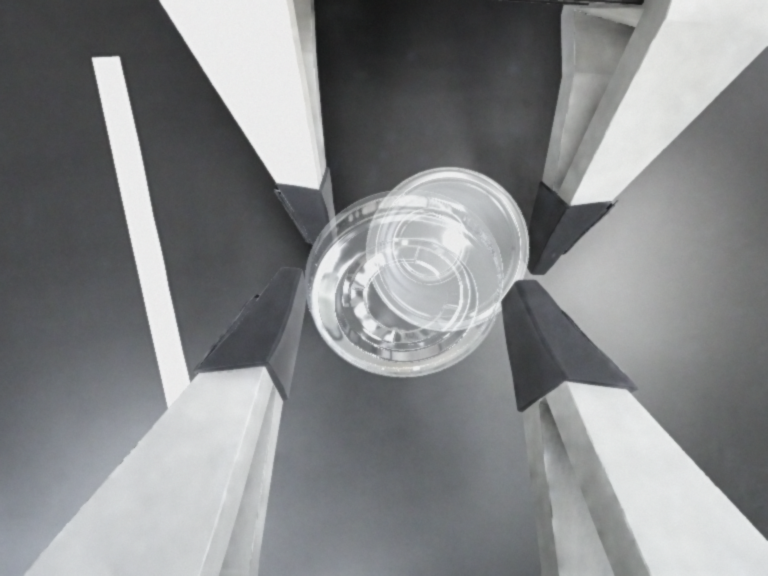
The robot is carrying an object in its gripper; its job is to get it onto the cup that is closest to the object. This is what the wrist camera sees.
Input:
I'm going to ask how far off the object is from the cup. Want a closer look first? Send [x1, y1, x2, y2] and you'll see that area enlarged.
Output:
[120, 20, 580, 480]
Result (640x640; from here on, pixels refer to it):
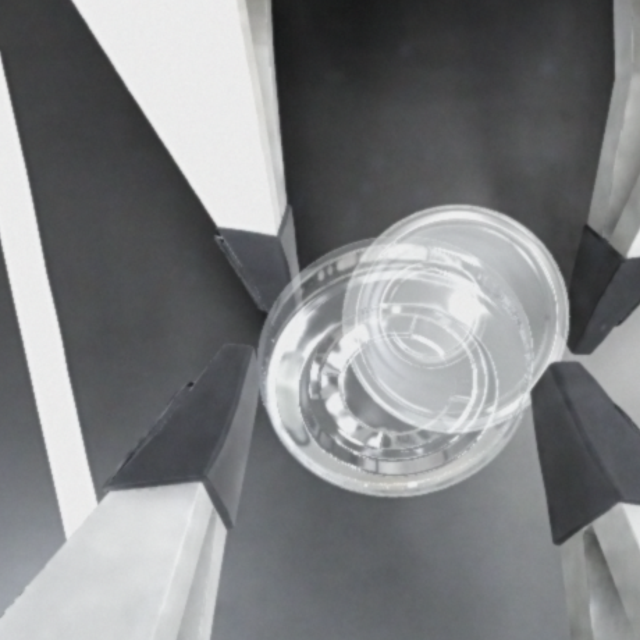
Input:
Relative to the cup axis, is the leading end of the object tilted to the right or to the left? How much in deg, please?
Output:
right, 1 degree
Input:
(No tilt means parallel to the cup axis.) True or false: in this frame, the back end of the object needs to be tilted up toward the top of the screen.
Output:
True
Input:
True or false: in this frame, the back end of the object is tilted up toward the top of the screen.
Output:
False
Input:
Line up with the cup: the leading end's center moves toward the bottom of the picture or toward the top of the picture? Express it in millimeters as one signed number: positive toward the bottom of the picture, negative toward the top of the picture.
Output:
-8
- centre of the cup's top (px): (457, 321)
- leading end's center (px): (395, 372)
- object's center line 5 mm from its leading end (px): (396, 386)
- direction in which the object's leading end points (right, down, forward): [-0.02, -0.48, 0.88]
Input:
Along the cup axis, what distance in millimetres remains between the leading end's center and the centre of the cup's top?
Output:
Can't tell exactly when looking along the axis: about 2 to 15 mm. A look from the side would help.
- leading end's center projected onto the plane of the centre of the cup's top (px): (389, 363)
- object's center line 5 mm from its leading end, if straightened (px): (397, 376)
